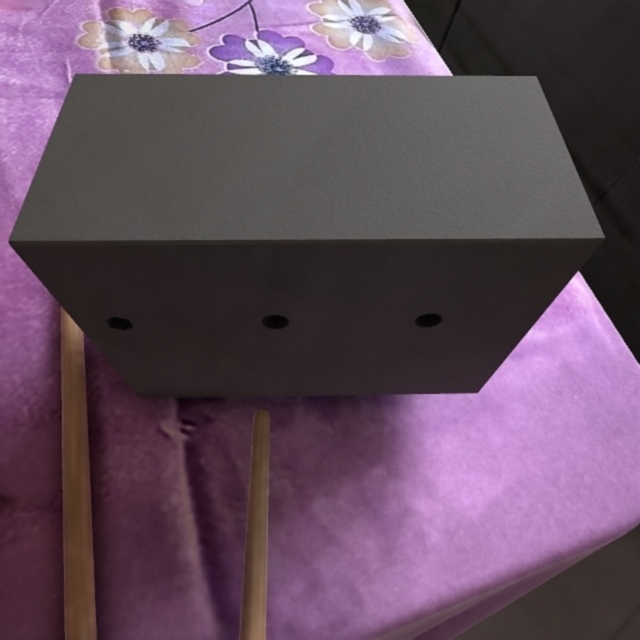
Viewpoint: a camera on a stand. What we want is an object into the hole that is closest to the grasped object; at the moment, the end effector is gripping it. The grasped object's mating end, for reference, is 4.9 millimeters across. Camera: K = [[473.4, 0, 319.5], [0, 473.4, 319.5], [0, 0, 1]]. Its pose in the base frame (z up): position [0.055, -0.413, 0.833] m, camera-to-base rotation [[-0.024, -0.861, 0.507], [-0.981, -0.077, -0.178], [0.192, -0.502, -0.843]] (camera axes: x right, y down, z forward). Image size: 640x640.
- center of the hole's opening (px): (275, 322)
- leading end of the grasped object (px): (261, 410)
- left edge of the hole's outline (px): (261, 321)
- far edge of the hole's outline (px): (275, 328)
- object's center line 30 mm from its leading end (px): (256, 541)
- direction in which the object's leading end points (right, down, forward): [-0.02, -0.86, 0.50]
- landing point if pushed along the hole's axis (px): (264, 336)

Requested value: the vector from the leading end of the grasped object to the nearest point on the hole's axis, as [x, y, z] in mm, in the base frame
[0.0, -2.0, 8.3]

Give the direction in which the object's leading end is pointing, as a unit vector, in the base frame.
[1.00, 0.00, 0.01]

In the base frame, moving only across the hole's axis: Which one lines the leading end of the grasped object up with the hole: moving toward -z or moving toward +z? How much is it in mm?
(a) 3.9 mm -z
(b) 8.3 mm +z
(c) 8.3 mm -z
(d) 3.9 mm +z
b

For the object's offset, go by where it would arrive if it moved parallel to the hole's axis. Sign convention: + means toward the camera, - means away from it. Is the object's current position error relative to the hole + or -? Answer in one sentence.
The error is -.

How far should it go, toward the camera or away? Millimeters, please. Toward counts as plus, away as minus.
+8.1 mm

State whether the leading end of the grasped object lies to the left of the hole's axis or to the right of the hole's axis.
left

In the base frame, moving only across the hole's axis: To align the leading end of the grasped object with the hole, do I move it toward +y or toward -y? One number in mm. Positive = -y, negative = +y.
+2.0
